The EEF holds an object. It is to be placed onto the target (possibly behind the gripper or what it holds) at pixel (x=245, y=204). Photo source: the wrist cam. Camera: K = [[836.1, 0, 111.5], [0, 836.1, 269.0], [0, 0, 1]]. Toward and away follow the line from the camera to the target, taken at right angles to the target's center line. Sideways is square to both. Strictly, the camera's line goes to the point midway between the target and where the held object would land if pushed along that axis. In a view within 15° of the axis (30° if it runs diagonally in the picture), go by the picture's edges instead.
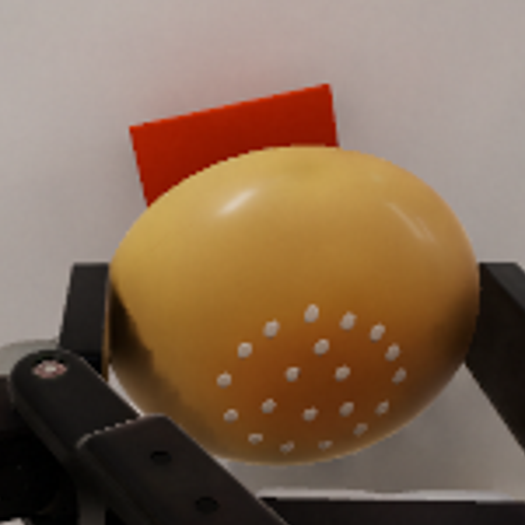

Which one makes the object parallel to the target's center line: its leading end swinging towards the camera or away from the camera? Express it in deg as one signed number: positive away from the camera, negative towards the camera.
+11

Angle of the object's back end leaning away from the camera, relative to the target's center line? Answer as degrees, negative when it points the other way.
+11

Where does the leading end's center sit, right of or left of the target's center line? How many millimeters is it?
right, 1 mm

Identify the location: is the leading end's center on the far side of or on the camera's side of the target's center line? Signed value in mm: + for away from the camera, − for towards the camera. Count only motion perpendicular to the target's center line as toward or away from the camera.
+22

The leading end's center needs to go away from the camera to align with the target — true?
no
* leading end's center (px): (284, 312)
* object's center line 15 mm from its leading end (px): (297, 361)
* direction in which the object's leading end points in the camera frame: [0.01, -0.56, 0.83]
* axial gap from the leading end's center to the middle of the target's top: 8 mm
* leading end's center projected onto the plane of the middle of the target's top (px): (279, 295)
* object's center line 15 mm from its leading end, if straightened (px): (296, 348)
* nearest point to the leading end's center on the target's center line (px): (250, 218)
